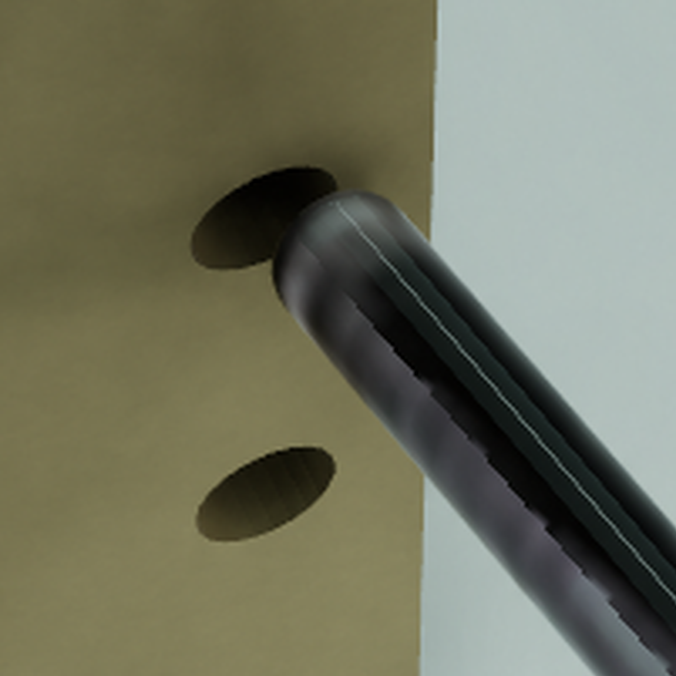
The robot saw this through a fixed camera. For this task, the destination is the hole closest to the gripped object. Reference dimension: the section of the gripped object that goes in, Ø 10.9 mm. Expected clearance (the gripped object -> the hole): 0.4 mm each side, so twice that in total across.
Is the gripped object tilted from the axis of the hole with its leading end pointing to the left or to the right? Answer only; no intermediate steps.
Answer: Left
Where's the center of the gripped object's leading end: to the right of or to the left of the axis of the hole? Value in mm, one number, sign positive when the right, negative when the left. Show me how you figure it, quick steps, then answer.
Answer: Leading end at x=329, y=242, hole at x=264, y=218
Gap along the axis ≈ 3.7 mm
Pushed straight in, it lands at x=307, y=203
Its miss has a component of 45.6 px to the right
Scale that way ≈ 13.73 px/mm
Offset = 45.6 / 13.73 = 3.3 mm
=> 3.3
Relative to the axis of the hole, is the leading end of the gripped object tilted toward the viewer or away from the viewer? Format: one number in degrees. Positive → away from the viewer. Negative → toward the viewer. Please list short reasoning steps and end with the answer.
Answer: If it were straight, the gripped object would be seen about 61° from end-on
It's seen about 44° from end-on
Its rear end leans 61 - 44 = 17° toward the viewer, so its leading end points away from the viewer
=> 17
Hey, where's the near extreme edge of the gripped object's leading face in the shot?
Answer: x=300, y=197
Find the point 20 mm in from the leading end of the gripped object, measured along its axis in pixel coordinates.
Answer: x=456, y=392
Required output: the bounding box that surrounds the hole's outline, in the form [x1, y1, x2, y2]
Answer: [190, 166, 337, 270]
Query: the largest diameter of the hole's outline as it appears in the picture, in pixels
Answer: 162
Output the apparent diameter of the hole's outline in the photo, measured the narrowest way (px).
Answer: 80
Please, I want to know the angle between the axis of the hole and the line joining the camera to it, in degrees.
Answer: 61
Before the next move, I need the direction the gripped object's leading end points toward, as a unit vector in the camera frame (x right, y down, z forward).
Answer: [-0.44, -0.54, 0.72]
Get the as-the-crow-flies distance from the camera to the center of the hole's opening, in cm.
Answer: 58.5 cm
